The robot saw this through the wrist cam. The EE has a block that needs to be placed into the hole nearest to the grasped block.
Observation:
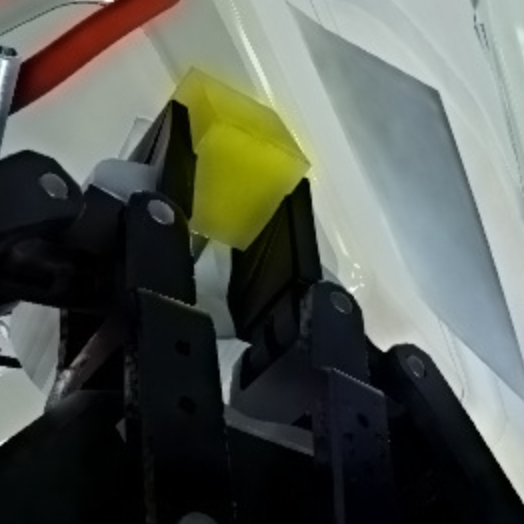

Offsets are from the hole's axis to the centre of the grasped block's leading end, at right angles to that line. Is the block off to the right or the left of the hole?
It's off to the left.
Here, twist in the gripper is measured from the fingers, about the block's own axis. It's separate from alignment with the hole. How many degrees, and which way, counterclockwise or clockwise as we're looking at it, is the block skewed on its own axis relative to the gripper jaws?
11 degrees counterclockwise
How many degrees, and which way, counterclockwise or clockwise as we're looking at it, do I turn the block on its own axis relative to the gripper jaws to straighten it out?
11 degrees clockwise
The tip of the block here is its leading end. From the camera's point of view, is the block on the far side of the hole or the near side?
The near side
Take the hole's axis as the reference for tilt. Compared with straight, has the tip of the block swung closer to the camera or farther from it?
closer
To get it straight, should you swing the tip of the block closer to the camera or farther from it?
farther
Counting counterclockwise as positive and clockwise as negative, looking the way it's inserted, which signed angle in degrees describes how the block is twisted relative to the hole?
7°
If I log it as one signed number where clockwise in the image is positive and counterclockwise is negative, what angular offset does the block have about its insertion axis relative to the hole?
-7°
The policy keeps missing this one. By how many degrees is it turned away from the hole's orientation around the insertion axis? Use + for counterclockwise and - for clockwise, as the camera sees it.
7°
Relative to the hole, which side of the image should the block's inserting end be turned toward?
Right
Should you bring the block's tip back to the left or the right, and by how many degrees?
The right, 6°
